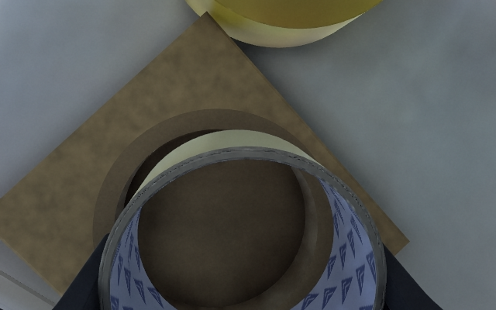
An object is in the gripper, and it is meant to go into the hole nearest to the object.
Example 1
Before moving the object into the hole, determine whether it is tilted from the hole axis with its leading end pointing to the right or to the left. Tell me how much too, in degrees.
2 deg right

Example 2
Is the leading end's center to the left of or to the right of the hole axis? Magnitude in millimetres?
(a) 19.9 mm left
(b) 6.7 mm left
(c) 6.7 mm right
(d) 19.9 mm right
c

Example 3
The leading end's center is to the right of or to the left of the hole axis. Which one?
right

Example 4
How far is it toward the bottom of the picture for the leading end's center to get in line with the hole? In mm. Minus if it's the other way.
2.5

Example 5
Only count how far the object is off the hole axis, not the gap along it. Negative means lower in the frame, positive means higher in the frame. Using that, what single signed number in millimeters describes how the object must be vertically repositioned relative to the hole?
-2.5 mm

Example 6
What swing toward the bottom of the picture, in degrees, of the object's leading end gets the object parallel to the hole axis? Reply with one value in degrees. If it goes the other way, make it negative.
5

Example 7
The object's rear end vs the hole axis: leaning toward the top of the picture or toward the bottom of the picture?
down
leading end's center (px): [237, 235]
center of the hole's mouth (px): [218, 230]
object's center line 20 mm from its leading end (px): [240, 255]
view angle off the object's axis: 20 deg
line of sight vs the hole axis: 15 deg
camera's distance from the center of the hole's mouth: 18.8 cm
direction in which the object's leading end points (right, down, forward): [-0.08, -0.16, 0.98]

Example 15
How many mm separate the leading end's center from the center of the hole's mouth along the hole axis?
Hard to tell when looking along the axis: roughly 4 to 23 mm. A side view would settle it.
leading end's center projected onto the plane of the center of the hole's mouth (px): [233, 224]
